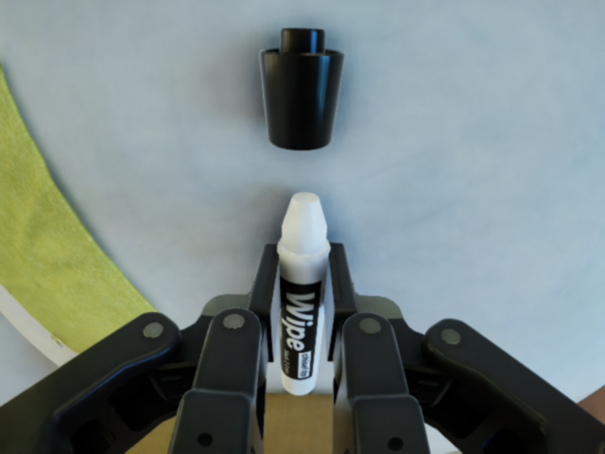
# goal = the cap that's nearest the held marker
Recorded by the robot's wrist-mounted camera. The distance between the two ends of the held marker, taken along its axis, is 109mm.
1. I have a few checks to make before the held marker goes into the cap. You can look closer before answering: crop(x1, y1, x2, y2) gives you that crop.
crop(150, 60, 450, 360)
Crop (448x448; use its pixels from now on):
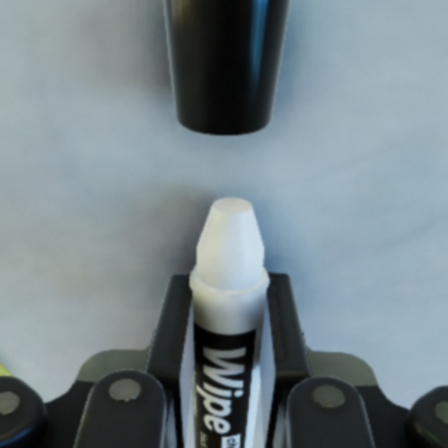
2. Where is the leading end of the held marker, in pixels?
(232, 205)
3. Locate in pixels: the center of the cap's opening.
(223, 116)
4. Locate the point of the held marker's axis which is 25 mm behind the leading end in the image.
(228, 303)
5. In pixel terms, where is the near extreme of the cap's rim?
(222, 133)
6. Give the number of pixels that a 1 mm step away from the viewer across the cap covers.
2.1
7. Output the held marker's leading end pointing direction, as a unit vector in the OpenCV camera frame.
[0.03, -0.87, -0.50]
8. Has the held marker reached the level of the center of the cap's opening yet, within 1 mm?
No
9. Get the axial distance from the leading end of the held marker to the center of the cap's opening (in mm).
20.5 mm
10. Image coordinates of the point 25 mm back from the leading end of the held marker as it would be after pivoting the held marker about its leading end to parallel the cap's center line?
(228, 291)
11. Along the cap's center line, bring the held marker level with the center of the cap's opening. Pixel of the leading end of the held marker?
(235, 110)
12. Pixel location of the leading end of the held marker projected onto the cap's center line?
(221, 213)
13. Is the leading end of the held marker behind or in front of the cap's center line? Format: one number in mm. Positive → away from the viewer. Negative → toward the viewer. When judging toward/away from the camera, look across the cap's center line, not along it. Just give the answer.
3.1
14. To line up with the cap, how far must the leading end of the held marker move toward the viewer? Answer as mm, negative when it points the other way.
3.1
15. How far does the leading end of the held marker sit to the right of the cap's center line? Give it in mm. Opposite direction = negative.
2.1
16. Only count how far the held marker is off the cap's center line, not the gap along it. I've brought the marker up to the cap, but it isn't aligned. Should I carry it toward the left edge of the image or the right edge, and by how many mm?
The left edge, 2.1 mm
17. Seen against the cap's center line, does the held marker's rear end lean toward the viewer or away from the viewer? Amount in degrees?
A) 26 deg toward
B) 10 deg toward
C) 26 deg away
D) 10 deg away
B
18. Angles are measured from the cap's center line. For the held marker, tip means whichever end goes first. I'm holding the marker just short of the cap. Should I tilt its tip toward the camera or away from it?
Toward the camera.
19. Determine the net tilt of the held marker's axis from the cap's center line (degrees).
10 deg
